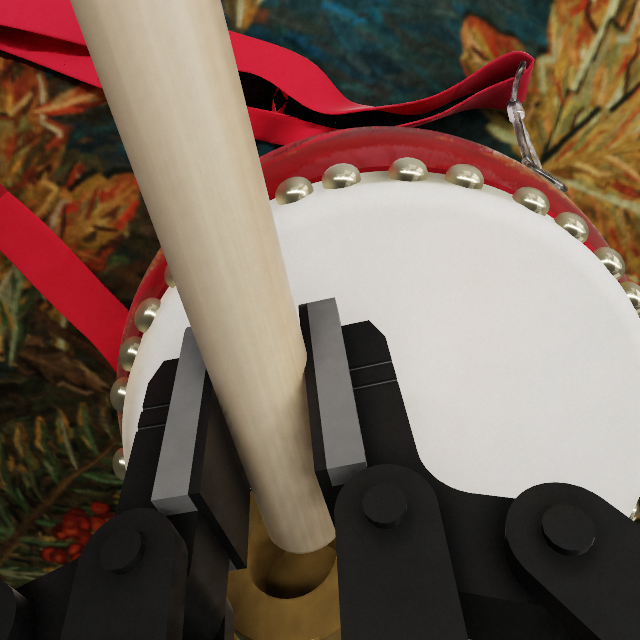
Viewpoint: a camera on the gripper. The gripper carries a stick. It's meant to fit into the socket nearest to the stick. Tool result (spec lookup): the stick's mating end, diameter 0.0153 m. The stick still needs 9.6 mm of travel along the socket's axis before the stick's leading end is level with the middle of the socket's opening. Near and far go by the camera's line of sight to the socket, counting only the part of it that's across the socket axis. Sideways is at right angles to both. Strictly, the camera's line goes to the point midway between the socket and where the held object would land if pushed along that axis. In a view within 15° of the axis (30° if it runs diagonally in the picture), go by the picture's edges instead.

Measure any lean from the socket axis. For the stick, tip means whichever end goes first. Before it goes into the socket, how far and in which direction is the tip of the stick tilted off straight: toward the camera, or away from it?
12.2° toward the camera

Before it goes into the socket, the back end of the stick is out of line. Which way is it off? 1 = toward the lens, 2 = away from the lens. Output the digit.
2
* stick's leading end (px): x=307, y=522
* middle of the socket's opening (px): x=291, y=549
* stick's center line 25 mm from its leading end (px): x=276, y=421
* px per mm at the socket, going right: 5.1
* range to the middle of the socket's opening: 11.9 cm
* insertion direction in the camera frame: [0.18, 0.73, 0.66]
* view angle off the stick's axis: 42.4 degrees
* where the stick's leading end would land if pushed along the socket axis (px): x=316, y=545
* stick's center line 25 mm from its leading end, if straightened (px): x=275, y=447
